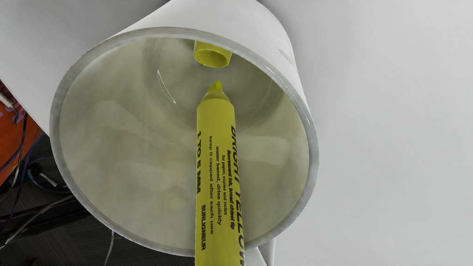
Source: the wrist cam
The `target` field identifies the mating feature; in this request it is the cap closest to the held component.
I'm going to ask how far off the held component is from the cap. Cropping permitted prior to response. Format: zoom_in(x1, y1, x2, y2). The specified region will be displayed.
zoom_in(180, 50, 320, 190)
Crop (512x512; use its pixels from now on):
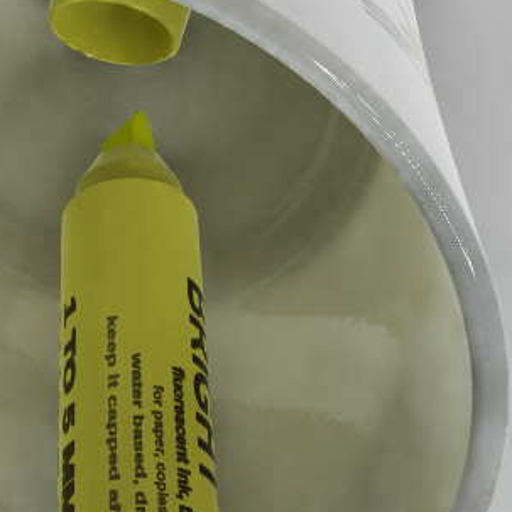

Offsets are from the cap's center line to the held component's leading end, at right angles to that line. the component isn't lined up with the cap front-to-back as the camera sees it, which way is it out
back, away from the camera

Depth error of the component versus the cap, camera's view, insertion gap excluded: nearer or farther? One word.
farther

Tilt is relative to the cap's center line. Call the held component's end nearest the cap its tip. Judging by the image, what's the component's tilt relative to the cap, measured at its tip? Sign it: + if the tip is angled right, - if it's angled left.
-10°

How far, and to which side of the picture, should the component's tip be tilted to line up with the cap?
10° to the right

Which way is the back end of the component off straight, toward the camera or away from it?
Toward the camera, by 18°.

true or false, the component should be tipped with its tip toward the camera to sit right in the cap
true

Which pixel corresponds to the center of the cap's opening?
(113, 32)

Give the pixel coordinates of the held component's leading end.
(130, 118)

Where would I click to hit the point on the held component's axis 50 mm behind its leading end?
(140, 472)

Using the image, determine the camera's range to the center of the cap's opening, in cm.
20.5 cm

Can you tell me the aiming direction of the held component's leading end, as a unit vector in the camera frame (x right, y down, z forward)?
[-0.05, -0.81, 0.58]

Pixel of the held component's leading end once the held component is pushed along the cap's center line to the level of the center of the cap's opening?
(141, 68)
